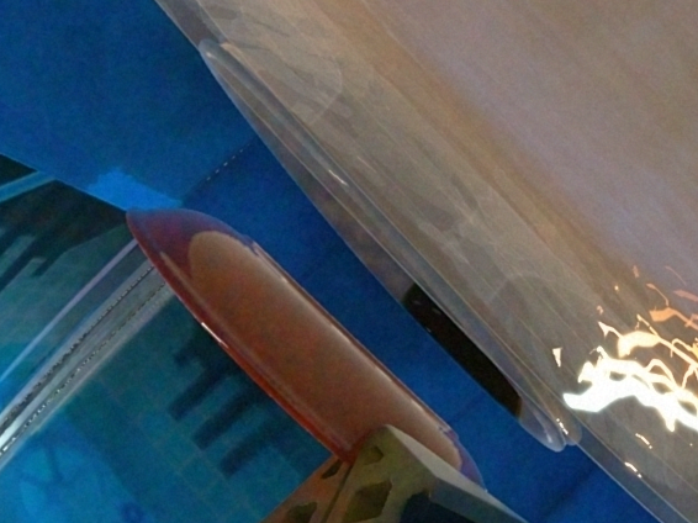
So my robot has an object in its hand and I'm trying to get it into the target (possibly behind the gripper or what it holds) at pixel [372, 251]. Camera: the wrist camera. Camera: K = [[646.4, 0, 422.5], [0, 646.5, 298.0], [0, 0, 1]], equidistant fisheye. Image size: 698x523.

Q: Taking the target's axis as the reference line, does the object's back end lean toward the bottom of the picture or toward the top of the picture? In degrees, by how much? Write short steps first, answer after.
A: Leading end at (351, 335)
10 mm back along its center line: (329, 359)
If it were straight, that would be at (327, 357)
The difference has a component of 2.4 px toward the bottom of the picture
At about 3.21 px/mm, that's 2.4 / 3.21 = 0.7 mm
Its back end leans asin(0.7 / 10) = 4° that way, so its leading end points toward the top of the picture
Final answer: 4° down

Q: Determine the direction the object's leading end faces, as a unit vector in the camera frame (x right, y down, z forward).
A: [0.68, -0.72, 0.12]

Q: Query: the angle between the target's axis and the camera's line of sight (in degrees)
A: 86

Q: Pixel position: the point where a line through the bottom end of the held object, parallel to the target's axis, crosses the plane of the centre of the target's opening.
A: (402, 289)
